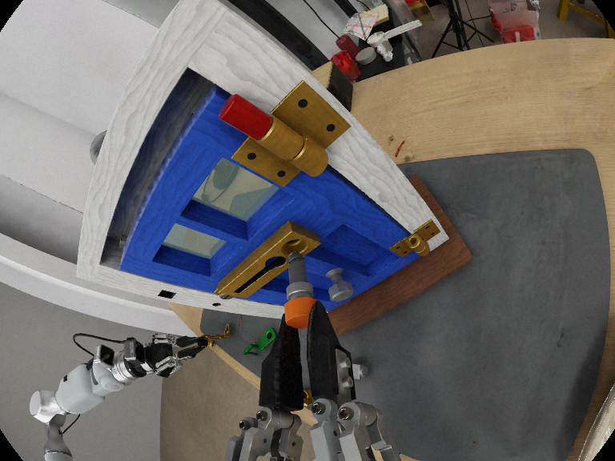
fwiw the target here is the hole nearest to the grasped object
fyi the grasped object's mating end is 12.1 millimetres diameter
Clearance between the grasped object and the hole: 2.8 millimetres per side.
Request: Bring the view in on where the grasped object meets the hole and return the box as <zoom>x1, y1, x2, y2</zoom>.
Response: <zoom>240, 220, 340, 320</zoom>
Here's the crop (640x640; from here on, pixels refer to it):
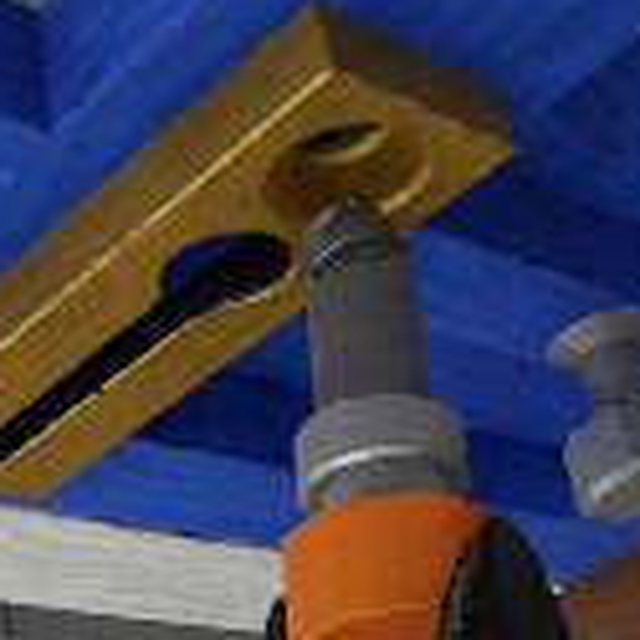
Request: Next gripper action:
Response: Swing the grasped object's rear end 7 degrees right and 7 degrees away from the camera, pivoting on its leading end. Then slide it straight in.
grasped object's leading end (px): (352, 194)
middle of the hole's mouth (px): (348, 174)
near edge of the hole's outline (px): (336, 129)
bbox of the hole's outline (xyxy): [269, 125, 425, 220]
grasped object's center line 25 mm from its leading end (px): (373, 383)
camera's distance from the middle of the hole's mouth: 17.9 cm
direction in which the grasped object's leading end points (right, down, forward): [-0.12, -0.72, 0.69]
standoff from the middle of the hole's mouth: 1.5 mm
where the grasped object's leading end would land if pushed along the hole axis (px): (349, 183)
